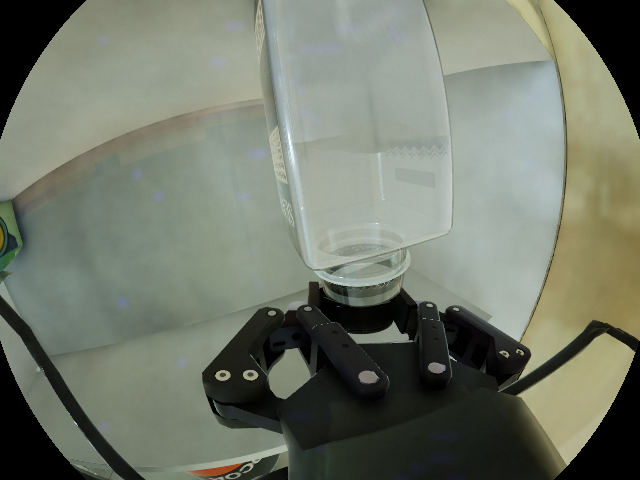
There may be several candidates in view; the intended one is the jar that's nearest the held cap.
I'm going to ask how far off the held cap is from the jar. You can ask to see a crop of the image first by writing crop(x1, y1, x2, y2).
crop(290, 200, 470, 380)
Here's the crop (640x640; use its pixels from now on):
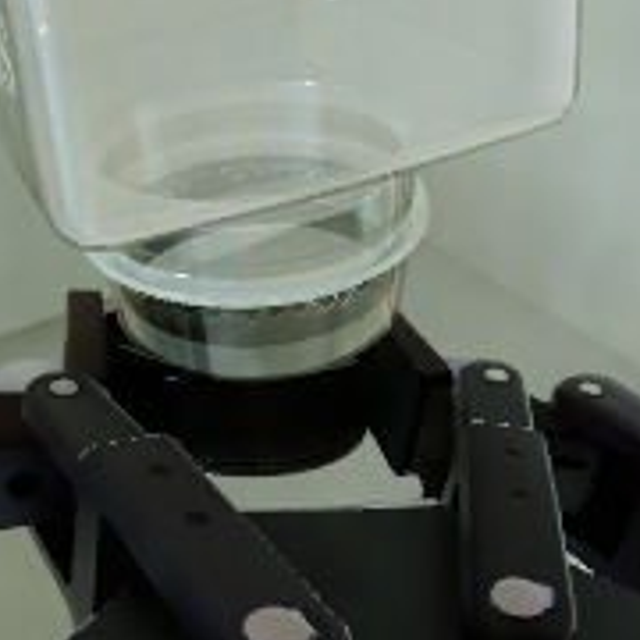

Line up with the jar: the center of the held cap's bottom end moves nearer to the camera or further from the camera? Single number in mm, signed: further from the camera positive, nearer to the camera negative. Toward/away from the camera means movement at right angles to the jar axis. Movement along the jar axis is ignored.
-14.0

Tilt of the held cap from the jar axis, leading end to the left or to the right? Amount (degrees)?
Right, 8 deg

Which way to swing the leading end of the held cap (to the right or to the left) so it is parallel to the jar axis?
Left

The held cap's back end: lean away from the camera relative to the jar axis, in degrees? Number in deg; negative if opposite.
-20

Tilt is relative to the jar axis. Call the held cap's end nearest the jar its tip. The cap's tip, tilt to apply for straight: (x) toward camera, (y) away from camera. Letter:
x

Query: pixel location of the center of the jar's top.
(259, 290)

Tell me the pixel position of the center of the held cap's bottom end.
(238, 328)

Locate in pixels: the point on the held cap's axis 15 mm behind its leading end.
(232, 400)

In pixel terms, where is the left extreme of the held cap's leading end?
(99, 318)

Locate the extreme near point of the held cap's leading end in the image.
(248, 375)

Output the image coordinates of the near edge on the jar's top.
(267, 382)

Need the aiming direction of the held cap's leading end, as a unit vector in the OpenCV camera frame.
[0.05, -1.00, -0.06]

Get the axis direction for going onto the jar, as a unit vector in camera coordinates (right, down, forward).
[-0.14, -0.92, -0.37]

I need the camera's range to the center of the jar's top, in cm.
14.0 cm
